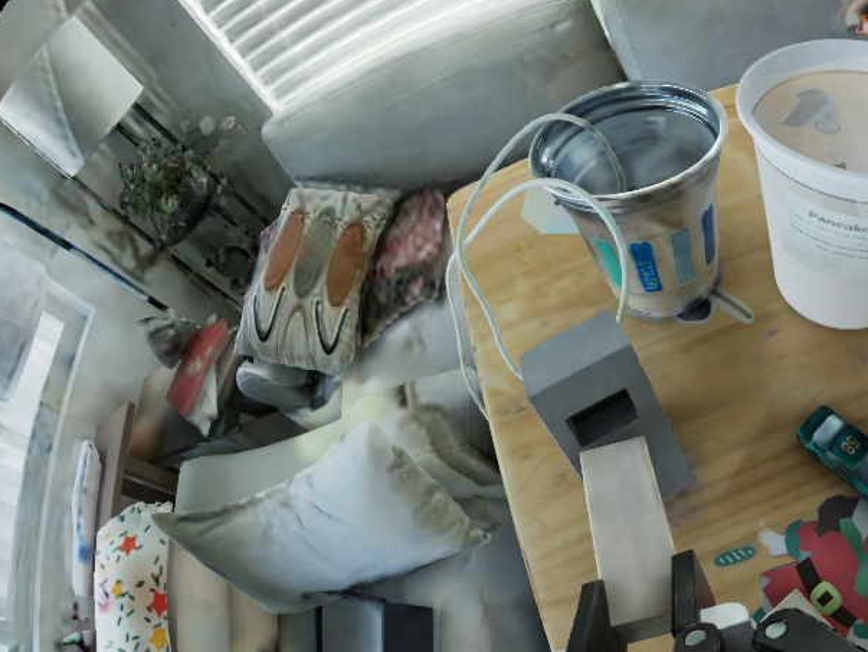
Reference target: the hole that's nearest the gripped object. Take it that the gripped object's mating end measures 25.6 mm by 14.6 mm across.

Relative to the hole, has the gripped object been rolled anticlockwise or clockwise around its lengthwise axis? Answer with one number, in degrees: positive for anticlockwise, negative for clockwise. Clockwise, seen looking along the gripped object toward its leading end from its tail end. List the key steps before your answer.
Across its leading end, its midline runs from (583, 464) to (647, 448)
Matched to the hole, that would run from (585, 468) to (645, 443)
So it's rolled about 11° clockwise
So: -11
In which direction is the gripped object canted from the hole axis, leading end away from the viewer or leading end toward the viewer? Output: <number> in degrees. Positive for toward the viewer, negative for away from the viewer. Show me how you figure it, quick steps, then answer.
If it were straight, the gripped object would be seen about 37° from end-on
It's seen about 45° from end-on
Its tail end leans 45 - 37 = 8° away from the viewer, so its leading end points toward the viewer
So: 8
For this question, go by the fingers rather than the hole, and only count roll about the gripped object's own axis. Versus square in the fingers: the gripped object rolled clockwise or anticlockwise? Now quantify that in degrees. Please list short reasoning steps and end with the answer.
Across its leading end, its midline runs from (583, 464) to (647, 448)
Square in the fingers, that would run from (585, 468) to (645, 443)
So it's rolled about 11° clockwise
So: 11 degrees clockwise
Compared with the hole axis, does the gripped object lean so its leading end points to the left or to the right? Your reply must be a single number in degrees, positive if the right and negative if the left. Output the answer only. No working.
7
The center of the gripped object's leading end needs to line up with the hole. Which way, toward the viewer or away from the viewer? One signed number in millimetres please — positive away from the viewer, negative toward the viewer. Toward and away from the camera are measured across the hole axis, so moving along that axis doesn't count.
-12.5
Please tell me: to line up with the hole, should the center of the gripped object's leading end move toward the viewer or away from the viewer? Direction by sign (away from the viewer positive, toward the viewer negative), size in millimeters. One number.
-12.5
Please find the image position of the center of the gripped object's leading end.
(615, 456)
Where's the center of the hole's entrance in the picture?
(602, 418)
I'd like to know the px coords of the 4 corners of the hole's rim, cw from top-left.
(563, 419), (625, 387), (640, 417), (581, 448)
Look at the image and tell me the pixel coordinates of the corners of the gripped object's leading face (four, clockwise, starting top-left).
(579, 451), (643, 434), (650, 460), (588, 476)
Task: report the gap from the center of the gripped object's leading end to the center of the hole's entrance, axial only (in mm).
9.3
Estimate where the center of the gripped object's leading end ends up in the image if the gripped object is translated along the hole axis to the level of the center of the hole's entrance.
(610, 443)
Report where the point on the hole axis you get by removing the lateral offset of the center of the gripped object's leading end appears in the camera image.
(608, 430)
